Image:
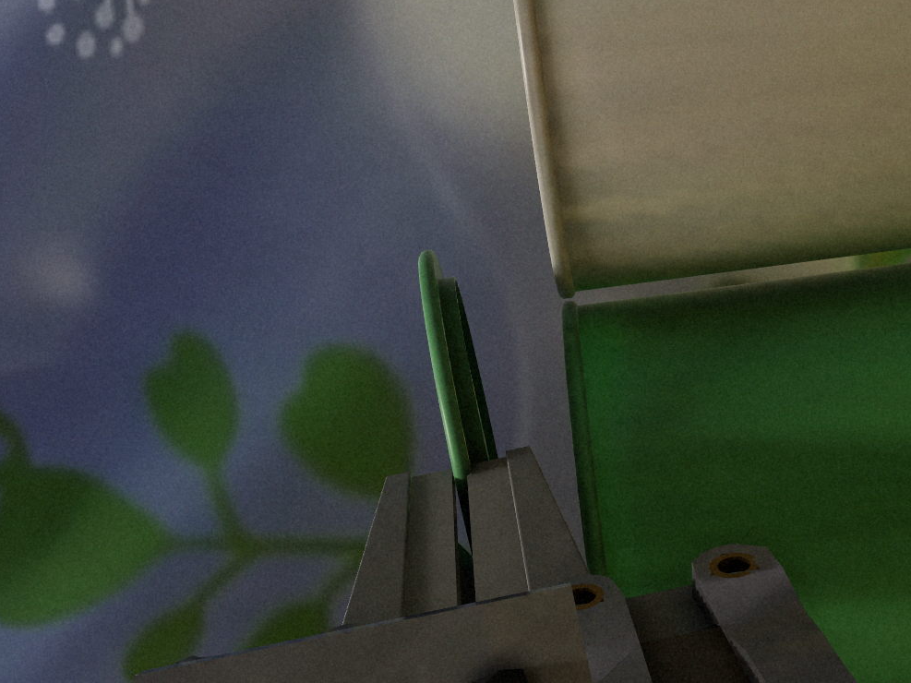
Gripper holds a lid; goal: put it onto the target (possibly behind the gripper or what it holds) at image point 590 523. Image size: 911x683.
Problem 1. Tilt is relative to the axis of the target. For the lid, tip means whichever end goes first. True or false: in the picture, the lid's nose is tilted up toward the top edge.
True
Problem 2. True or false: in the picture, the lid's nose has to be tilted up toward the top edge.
False
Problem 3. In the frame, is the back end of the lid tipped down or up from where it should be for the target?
down
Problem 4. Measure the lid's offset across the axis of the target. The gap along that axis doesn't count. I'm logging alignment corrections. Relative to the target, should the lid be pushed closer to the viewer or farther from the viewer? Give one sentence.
It should be pushed farther from the viewer.
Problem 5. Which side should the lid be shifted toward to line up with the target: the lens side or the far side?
the far side
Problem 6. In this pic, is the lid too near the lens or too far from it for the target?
Too near
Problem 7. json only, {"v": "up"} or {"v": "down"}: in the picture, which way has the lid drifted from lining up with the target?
{"v": "up"}
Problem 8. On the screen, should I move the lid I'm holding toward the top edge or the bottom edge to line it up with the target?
bottom
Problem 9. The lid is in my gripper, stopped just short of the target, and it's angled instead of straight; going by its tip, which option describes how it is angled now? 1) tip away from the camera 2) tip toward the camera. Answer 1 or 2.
1
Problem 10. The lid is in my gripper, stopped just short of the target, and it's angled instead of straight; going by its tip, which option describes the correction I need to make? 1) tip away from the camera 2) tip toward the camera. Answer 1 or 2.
2
